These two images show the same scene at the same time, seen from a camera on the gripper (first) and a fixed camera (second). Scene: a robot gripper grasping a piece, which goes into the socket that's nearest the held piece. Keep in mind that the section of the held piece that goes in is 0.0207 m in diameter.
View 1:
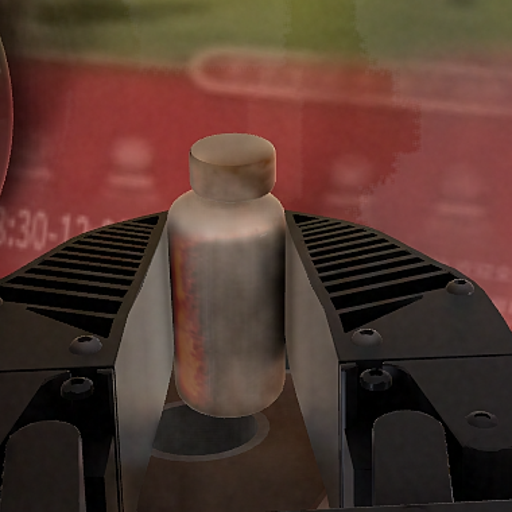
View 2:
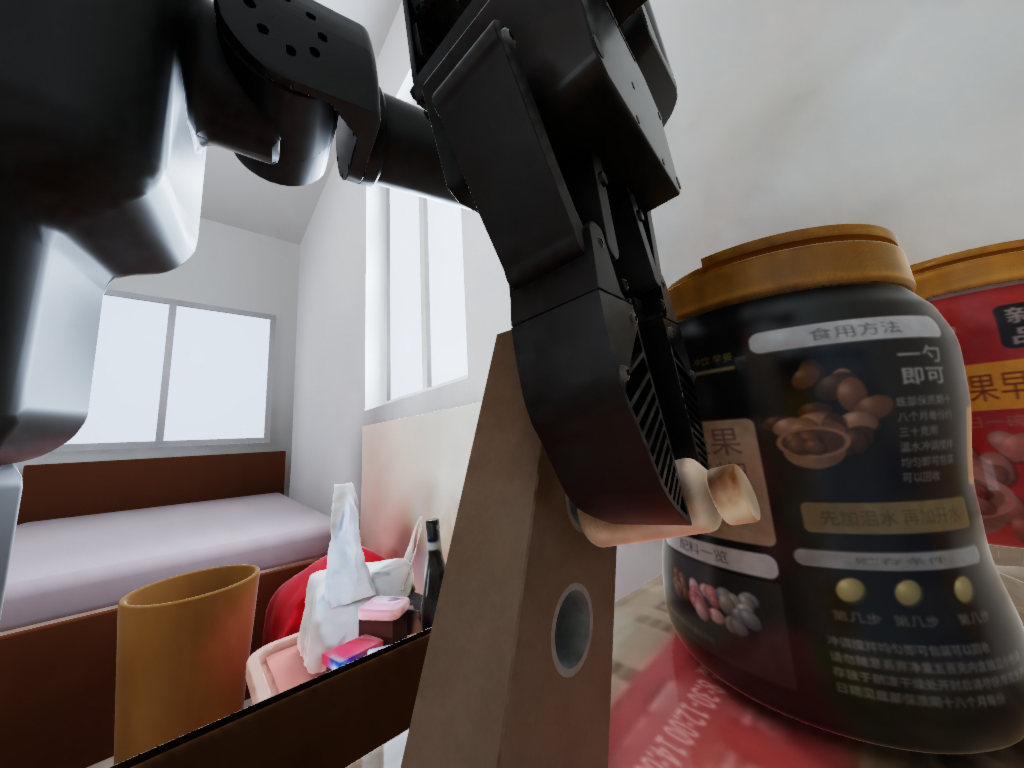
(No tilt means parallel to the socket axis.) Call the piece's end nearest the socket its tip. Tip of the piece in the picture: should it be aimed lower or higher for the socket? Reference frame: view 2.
higher
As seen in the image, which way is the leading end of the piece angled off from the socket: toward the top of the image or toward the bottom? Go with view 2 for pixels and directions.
bottom
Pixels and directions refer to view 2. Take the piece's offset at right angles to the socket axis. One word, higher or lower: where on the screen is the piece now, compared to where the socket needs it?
lower
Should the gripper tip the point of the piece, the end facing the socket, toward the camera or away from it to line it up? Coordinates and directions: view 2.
Toward the camera
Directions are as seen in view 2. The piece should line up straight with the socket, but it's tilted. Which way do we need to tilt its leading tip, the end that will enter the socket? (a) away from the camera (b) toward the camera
b
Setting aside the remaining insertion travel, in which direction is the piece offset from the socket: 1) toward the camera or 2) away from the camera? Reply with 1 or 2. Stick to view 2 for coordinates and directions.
1
